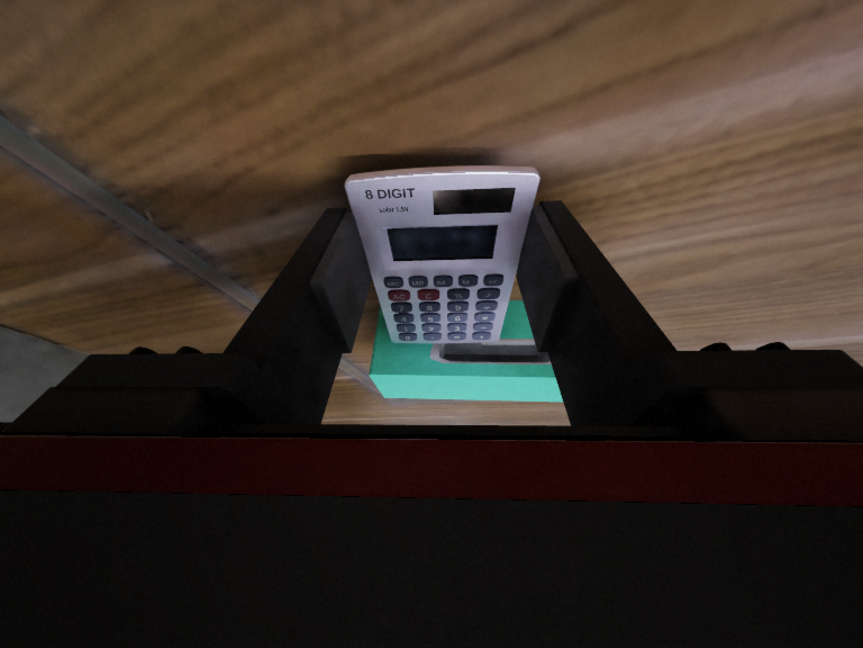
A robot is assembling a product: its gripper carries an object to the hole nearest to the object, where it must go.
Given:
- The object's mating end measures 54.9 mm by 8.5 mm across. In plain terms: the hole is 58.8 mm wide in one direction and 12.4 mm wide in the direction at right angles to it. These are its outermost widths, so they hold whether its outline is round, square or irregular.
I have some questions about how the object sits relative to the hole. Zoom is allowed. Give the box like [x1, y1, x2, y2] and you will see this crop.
[280, 120, 600, 440]
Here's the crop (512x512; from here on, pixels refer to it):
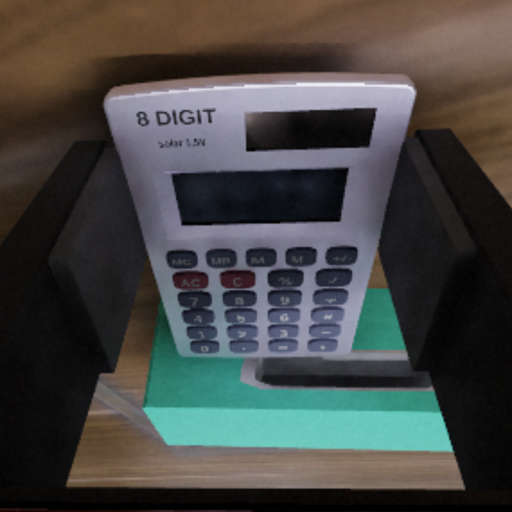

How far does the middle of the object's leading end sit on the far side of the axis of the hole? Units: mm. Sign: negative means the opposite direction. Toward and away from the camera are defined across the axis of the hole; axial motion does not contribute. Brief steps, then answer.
Leading end at (263, 350), hole at (347, 369)
Gap along the axis ≈ 2.0 mm
Pushed straight in, it lands at (263, 353)
Its miss has a component of 5.3 px away from the camera
Scale that way ≈ 2.76 px/mm
Offset = 5.3 / 2.76 = 1.9 mm
Answer: 1.9

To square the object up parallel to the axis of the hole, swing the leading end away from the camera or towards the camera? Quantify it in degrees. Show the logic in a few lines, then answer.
Leading end at (263, 350)
50 mm back along its center line: (260, 235)
If it were straight, that would be at (258, 249)
The difference has a component of 15.1 px away from the camera
At about 3.3 px/mm, that's 15.1 / 3.3 = 4.6 mm
Its rear end leans asin(4.6 / 50) = 5° that way, so its leading end points towards the camera
Answer: 5 degrees away

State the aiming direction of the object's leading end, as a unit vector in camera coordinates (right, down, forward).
[0.05, 0.59, 0.81]

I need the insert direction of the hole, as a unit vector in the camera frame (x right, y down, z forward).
[0.06, 0.51, 0.86]
